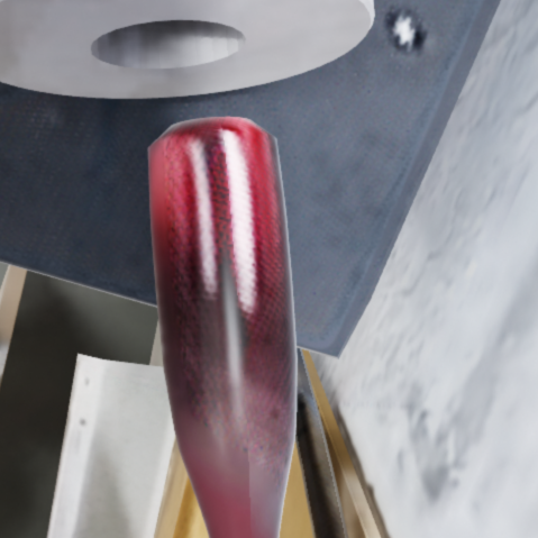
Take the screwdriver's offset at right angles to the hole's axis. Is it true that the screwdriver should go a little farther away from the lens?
No
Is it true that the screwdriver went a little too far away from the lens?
Yes
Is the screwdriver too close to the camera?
No.
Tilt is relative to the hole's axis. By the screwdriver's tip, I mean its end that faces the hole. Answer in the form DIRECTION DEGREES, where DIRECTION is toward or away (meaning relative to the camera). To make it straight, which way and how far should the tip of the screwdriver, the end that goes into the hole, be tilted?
away 1.9
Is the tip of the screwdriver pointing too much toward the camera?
Yes
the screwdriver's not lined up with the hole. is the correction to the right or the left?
to the left
